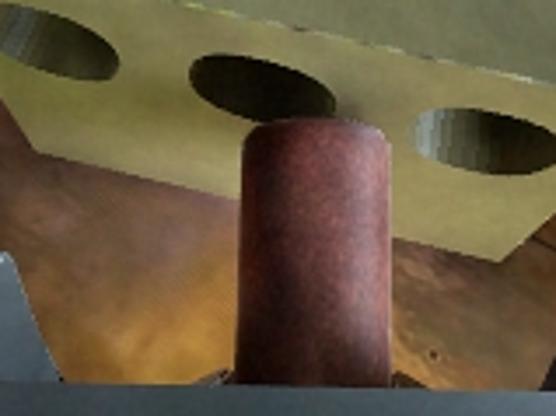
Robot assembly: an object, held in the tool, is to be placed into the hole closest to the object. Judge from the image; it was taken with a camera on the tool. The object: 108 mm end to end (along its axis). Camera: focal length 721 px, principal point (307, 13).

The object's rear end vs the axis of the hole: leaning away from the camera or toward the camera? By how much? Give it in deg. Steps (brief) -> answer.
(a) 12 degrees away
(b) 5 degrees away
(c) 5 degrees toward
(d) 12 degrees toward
If it were straight, the object would be seen about 66° from end-on
It's seen about 78° from end-on
Its rear end leans 78 - 66 = 12° away from the camera, so its leading end points toward the camera
=> a

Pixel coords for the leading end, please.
(315, 127)

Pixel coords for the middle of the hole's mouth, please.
(261, 93)

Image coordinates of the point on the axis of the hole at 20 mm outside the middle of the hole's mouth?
(238, 175)

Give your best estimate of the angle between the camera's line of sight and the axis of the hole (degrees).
64 degrees

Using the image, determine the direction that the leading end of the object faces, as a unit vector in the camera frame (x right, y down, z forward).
[0.02, -0.93, 0.36]

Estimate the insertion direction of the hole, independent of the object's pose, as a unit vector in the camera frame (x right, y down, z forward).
[0.21, -0.81, 0.54]

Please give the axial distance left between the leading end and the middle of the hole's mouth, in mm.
5.5 mm

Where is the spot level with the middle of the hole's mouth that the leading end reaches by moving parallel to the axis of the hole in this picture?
(320, 105)
